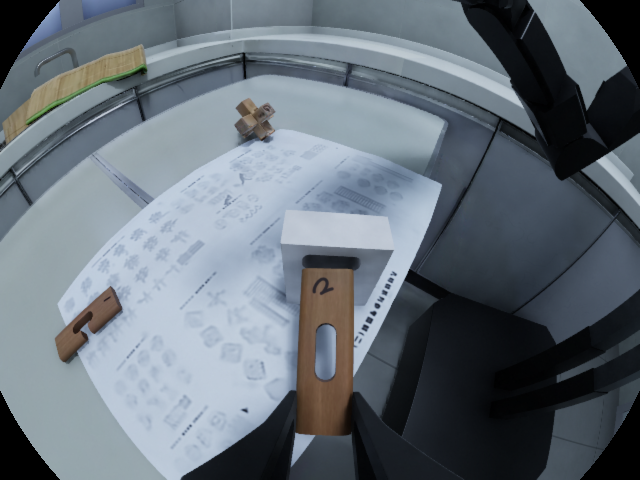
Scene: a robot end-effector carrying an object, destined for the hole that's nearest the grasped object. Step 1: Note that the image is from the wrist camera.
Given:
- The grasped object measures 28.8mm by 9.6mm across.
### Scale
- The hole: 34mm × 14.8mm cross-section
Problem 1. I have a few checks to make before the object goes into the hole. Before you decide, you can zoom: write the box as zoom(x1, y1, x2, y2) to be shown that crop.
zoom(190, 210, 460, 480)
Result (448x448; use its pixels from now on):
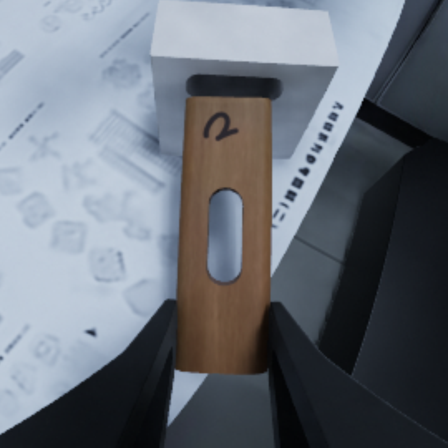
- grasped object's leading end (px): (228, 101)
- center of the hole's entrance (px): (234, 88)
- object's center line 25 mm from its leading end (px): (226, 175)
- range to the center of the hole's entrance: 13.9 cm
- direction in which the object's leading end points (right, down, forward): [0.03, -0.91, 0.42]
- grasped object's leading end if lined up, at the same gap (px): (234, 102)
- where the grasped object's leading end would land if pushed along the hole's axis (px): (228, 88)
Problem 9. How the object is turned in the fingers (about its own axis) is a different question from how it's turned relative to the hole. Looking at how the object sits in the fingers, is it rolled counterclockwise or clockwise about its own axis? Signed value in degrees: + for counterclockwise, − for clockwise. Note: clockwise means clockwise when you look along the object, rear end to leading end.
1
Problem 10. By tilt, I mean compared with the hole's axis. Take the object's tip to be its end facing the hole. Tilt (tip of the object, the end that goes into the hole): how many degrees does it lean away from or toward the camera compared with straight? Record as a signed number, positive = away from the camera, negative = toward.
-15°
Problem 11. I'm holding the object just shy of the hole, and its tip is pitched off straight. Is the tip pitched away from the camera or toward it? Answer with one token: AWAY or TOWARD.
TOWARD
